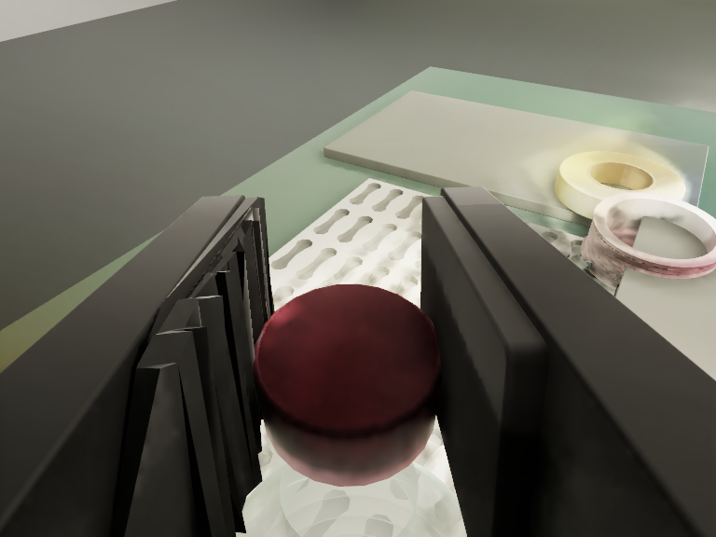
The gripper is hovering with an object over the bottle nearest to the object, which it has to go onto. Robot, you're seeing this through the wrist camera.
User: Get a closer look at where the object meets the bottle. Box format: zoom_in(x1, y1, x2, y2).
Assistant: zoom_in(240, 237, 540, 537)
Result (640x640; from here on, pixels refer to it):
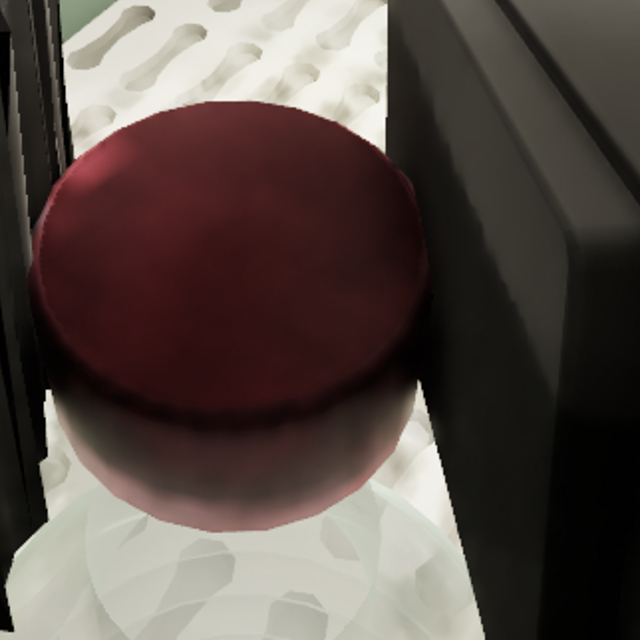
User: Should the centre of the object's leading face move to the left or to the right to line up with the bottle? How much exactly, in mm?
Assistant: Left, 0.6 mm
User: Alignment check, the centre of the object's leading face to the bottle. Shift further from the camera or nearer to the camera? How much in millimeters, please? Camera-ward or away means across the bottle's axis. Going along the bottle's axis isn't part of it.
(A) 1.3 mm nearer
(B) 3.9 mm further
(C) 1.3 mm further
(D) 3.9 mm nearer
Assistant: D
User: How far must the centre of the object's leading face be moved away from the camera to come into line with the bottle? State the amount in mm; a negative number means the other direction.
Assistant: -3.9
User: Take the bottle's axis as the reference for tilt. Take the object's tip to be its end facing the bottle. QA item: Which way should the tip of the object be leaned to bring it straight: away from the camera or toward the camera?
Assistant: The tip should be leaned 6° toward the camera.
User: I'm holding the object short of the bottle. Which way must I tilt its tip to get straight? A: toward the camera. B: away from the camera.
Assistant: A
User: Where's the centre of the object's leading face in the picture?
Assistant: [235, 360]
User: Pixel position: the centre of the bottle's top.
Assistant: [233, 523]
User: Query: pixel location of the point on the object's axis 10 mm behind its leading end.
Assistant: [232, 274]
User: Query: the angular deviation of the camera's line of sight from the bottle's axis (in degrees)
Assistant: 31°
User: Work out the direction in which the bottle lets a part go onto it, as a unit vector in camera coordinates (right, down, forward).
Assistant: [0.01, 0.80, 0.61]
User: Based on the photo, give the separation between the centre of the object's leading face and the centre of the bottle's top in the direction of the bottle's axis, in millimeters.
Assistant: 14.0 mm
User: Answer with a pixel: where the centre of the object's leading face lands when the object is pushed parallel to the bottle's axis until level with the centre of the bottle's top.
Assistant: [238, 475]
